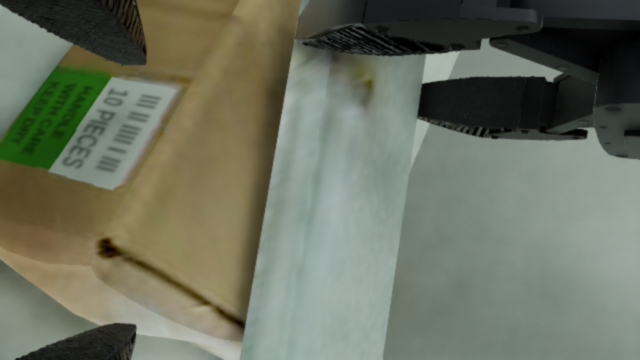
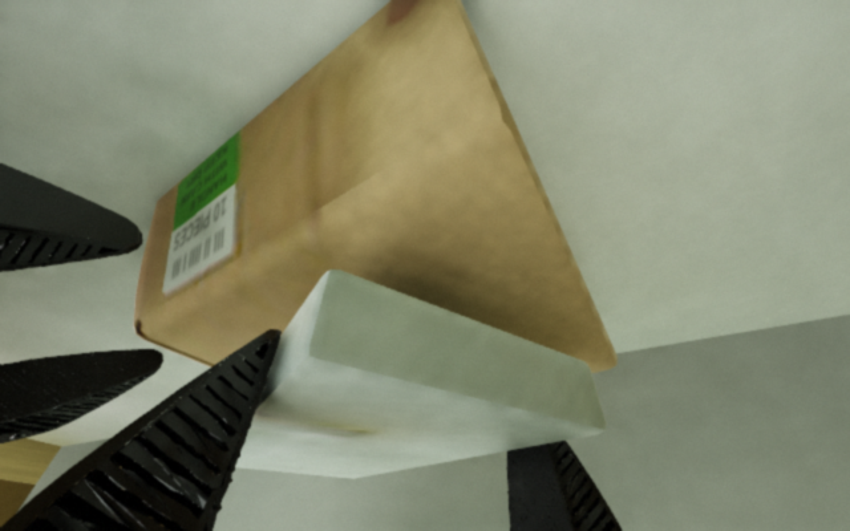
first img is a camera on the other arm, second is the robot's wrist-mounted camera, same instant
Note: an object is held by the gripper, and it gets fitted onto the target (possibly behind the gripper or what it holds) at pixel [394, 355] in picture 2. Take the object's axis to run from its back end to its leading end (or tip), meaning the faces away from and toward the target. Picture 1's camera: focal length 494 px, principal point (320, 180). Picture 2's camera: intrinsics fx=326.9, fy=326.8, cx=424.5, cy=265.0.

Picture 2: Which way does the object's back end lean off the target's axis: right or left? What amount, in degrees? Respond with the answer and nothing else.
Left, 1 degree
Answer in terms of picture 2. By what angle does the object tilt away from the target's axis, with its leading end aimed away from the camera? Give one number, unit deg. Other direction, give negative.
-5
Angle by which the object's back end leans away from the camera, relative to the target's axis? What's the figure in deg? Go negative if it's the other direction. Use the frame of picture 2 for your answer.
5
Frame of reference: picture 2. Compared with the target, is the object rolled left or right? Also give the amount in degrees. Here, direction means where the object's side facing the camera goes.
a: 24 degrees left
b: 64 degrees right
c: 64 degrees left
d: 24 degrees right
a
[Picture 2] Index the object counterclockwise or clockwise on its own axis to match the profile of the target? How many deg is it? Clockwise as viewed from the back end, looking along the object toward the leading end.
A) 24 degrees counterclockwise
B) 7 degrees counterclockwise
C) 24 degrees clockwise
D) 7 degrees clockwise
C
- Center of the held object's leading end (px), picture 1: (328, 182)
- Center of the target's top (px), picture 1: (310, 173)
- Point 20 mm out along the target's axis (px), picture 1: (342, 173)
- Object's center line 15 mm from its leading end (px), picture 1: (355, 185)
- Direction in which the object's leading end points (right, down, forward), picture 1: [-0.82, -0.08, 0.56]
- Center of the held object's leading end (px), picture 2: (353, 399)
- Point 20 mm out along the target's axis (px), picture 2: (392, 395)
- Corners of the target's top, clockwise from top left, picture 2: (136, 339), (502, 130), (616, 370), (359, 429)
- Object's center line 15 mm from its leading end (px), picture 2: (347, 435)
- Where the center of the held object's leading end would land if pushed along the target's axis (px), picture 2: (359, 354)
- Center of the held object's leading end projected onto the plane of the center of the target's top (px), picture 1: (291, 183)
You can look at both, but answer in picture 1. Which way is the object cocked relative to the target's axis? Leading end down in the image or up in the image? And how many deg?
Up, 5 degrees
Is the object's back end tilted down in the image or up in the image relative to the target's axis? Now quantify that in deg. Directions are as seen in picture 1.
Down, 5 degrees
